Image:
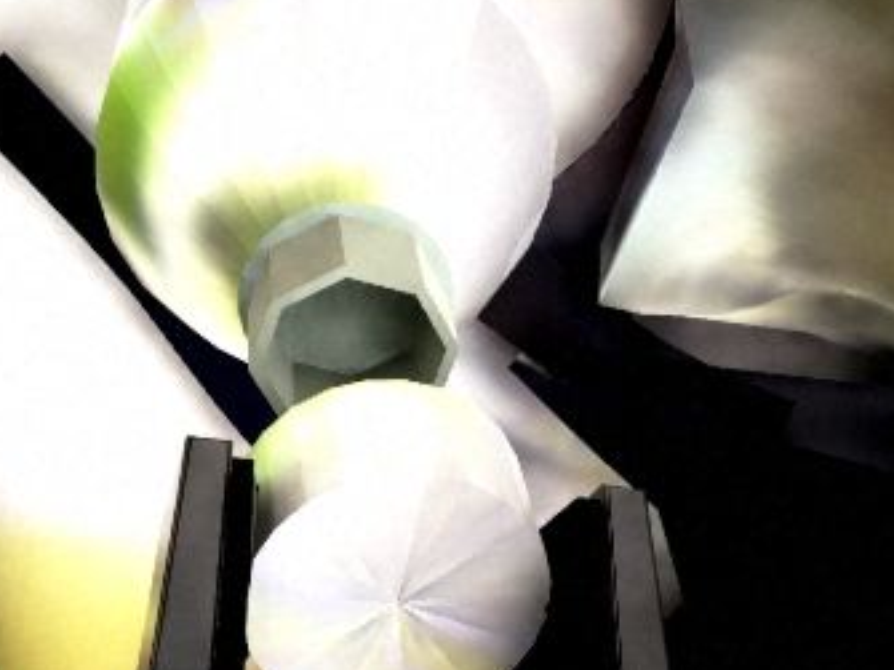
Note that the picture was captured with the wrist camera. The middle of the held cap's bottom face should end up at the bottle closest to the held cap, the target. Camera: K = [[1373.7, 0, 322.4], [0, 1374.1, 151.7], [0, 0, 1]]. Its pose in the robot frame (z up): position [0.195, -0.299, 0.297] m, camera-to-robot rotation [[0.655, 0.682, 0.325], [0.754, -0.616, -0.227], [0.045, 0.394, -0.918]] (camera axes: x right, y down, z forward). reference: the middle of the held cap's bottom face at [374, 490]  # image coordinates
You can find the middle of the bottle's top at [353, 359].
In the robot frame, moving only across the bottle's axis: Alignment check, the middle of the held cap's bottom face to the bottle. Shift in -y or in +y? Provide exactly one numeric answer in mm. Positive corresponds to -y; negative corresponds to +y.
-2

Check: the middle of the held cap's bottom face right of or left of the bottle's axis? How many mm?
0 mm

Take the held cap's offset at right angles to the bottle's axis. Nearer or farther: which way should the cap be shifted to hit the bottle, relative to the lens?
Nearer

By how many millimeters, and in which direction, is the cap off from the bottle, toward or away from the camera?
4 mm away from the camera

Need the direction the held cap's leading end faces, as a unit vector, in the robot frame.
[-0.03, -0.04, -1.00]

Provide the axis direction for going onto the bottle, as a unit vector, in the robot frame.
[0.00, 0.00, -1.00]

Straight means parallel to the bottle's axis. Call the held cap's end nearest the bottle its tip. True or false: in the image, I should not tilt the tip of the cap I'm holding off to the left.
True

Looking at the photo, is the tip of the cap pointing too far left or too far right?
It's pointing too far left.

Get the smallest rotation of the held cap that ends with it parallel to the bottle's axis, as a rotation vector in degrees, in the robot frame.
[2, -2, 0]

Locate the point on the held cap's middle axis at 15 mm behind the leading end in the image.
[395, 592]

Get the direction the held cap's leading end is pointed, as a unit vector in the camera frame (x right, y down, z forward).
[-0.09, -0.39, 0.92]

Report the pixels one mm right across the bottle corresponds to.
9.0

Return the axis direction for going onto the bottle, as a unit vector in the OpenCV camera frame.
[-0.04, -0.39, 0.92]

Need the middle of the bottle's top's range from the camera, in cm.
15.4 cm

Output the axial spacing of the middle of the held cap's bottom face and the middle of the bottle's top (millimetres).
18 mm

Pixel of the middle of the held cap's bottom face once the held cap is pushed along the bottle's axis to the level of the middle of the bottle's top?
[362, 392]

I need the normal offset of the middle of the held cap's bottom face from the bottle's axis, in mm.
4 mm
